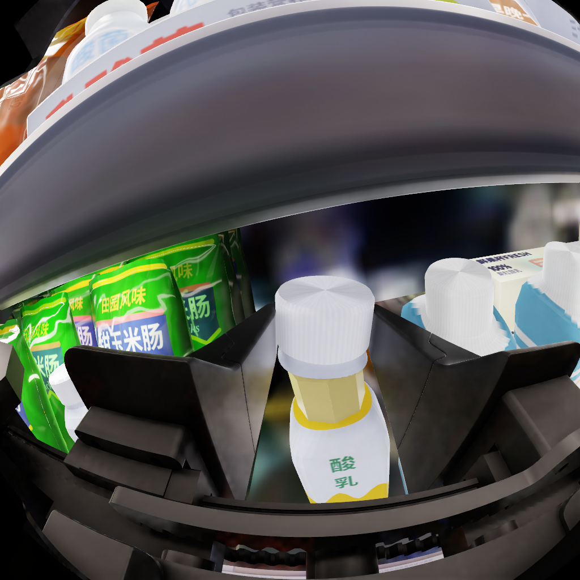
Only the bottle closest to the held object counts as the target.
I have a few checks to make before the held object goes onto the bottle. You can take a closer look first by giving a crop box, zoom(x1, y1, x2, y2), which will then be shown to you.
zoom(240, 250, 390, 400)
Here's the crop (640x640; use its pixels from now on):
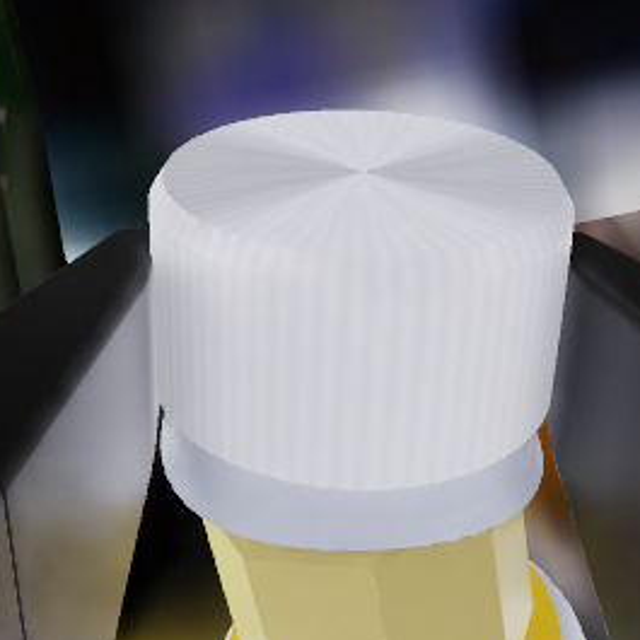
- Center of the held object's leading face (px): (350, 431)
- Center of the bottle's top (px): (355, 469)
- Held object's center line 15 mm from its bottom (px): (358, 290)
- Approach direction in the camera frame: [0.23, 0.92, 0.31]
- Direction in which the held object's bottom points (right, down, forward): [0.01, 0.93, 0.36]
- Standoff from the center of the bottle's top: 4.3 mm
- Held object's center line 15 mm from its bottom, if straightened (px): (321, 292)
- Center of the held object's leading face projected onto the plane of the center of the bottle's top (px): (358, 467)

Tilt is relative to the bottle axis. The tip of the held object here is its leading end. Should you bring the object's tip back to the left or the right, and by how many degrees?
The right, 12°

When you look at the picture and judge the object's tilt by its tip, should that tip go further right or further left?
The tip should go further right.

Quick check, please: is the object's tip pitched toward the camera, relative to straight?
No

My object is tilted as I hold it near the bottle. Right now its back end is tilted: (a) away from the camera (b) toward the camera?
b

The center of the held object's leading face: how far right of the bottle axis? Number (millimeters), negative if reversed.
0.3
